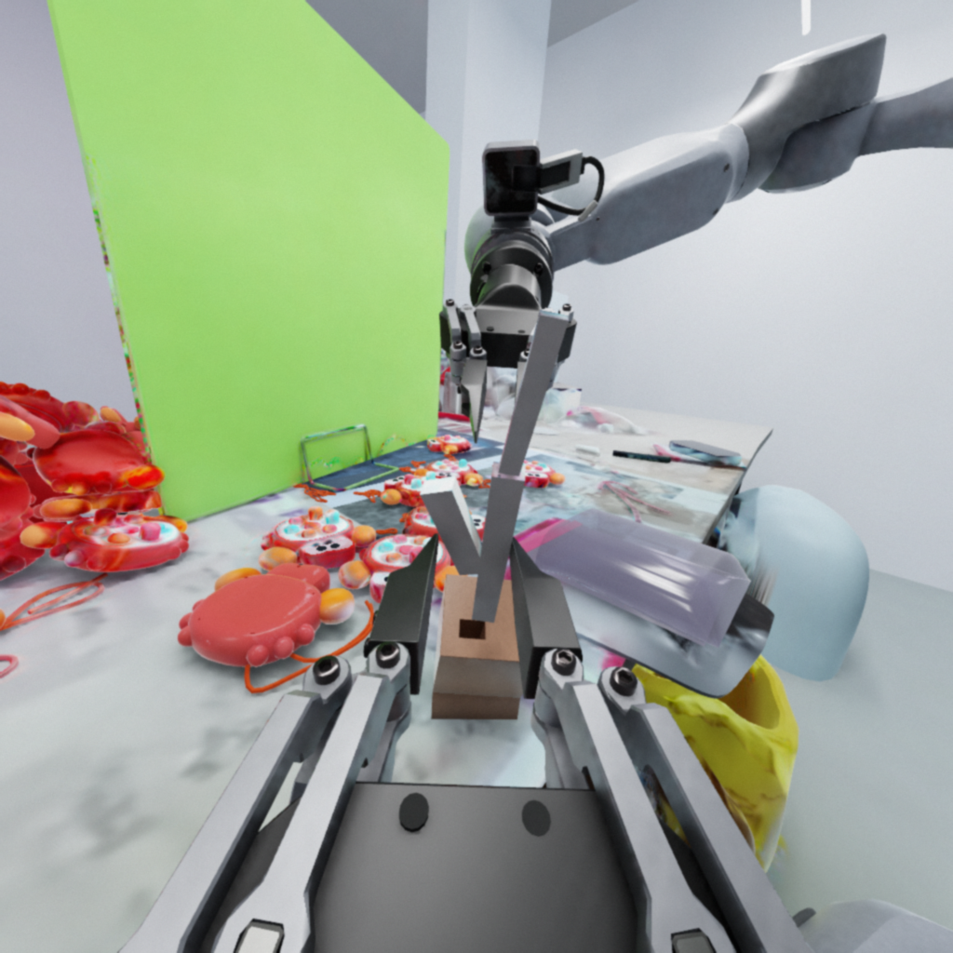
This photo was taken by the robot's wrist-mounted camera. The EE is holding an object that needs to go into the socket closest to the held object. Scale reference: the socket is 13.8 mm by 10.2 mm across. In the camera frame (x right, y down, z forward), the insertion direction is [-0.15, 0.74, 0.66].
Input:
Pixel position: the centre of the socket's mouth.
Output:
x=472, y=629
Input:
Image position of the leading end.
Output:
x=483, y=613
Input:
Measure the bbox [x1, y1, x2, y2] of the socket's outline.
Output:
[458, 618, 485, 639]
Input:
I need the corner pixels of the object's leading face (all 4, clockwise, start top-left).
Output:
x=473, y=604, x=495, y=608, x=494, y=623, x=471, y=619
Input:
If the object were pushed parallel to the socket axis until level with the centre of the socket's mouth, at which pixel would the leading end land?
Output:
x=477, y=631
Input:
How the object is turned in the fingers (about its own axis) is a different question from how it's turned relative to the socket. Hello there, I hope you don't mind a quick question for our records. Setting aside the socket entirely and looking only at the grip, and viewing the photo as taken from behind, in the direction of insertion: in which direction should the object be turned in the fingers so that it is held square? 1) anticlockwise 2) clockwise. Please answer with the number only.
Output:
1
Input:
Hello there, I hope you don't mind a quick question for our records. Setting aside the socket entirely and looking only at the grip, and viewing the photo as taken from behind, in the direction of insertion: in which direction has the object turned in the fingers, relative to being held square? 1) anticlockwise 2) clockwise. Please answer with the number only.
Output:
2
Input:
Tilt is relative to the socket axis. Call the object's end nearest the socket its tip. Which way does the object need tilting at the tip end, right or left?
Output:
Left
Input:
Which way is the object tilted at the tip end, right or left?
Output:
Right
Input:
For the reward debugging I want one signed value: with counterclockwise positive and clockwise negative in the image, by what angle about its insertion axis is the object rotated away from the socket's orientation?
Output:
-6.3°
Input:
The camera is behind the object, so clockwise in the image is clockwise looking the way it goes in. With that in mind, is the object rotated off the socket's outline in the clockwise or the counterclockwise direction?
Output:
It's rotated off in the clockwise direction.
